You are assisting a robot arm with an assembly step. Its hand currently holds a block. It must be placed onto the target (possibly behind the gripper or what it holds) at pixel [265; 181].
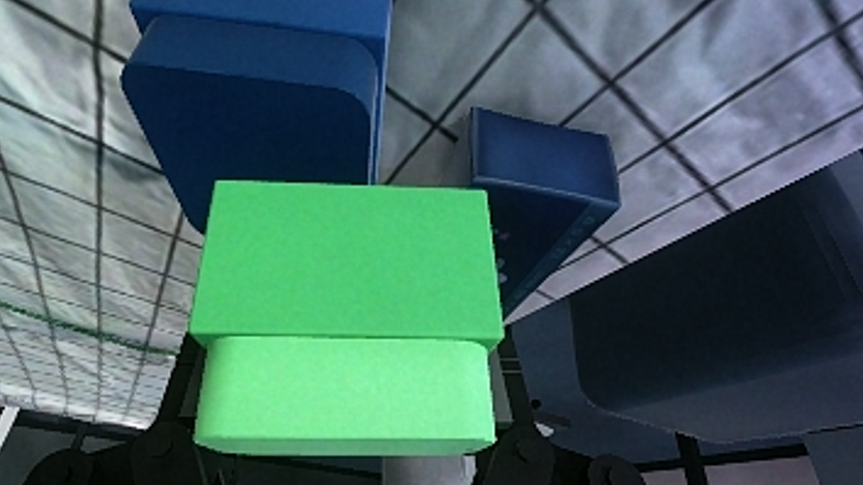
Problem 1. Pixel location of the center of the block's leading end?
[353, 260]

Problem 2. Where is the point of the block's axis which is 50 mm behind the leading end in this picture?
[350, 427]

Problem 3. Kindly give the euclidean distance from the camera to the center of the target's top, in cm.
13.0 cm

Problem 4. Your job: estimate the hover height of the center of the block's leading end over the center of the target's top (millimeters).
16.0 mm

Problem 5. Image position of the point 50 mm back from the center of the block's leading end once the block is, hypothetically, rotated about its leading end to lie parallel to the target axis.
[332, 423]

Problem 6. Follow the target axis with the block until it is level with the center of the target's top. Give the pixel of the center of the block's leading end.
[359, 220]

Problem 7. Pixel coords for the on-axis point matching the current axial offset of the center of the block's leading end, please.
[253, 223]

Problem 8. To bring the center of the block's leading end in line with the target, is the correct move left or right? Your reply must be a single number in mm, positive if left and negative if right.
29.5

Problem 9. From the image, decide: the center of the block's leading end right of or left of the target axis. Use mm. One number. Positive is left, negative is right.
-29.5

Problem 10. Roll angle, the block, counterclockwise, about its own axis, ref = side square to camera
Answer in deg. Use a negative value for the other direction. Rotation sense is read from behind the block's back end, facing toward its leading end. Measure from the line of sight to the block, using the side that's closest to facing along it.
1

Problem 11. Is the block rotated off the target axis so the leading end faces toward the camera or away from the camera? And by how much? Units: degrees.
toward, 3°

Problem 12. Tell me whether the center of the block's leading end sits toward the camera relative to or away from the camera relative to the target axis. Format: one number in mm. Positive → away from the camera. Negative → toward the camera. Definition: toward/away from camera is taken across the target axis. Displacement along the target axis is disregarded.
5.2

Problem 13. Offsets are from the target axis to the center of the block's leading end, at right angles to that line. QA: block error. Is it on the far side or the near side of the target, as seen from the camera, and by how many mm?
Far side, 5.2 mm

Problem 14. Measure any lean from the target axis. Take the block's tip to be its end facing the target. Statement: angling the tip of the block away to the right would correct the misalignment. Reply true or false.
true

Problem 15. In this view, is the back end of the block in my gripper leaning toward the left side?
No

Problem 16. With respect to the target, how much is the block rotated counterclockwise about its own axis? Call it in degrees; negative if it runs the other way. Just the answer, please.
1
